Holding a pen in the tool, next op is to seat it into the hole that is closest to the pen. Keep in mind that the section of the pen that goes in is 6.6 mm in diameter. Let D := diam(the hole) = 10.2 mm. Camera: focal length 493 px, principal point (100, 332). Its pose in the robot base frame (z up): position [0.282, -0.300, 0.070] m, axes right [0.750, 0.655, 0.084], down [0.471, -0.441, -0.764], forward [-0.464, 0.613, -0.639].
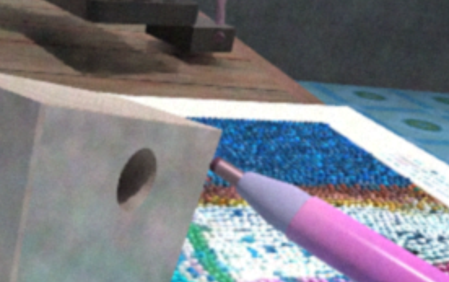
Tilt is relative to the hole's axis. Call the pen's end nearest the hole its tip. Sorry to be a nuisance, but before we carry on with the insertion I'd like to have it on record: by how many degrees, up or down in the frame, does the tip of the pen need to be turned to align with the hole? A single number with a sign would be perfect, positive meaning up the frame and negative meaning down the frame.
-10°

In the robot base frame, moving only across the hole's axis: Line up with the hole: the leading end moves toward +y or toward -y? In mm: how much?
10.6 mm -y

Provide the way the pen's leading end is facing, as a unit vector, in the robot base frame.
[-0.98, 0.01, 0.19]

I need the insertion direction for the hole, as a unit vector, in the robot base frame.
[-1.00, 0.00, 0.00]

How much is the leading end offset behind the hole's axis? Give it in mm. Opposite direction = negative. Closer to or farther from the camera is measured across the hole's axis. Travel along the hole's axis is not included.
8.6

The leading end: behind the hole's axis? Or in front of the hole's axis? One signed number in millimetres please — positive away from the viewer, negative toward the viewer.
8.6

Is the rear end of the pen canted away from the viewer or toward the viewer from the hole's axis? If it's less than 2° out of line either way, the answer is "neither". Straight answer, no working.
away
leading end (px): (213, 163)
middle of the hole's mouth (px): (137, 180)
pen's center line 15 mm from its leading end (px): (291, 211)
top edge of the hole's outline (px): (149, 148)
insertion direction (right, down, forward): [-0.75, -0.47, 0.46]
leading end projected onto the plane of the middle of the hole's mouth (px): (177, 149)
